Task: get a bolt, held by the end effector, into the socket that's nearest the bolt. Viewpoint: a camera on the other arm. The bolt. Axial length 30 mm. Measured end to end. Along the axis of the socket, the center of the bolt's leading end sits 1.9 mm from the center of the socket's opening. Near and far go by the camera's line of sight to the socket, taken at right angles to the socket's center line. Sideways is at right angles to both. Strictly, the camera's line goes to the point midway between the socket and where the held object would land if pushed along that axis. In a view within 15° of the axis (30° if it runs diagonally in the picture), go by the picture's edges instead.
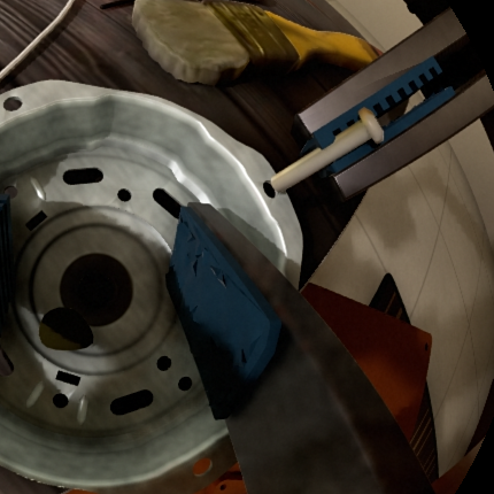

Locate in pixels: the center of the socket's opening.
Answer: [270, 189]
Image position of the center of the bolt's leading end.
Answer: [274, 185]
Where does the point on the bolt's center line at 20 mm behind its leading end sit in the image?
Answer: [340, 144]
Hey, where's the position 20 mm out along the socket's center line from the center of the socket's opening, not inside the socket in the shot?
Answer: [322, 151]
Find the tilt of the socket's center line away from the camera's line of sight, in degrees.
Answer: 43
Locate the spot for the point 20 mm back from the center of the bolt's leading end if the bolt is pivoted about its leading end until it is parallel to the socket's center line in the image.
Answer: [327, 146]
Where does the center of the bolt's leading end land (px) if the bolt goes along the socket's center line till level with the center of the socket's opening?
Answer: [270, 188]
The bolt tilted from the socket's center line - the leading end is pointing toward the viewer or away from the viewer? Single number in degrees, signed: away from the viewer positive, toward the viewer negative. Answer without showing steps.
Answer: -20
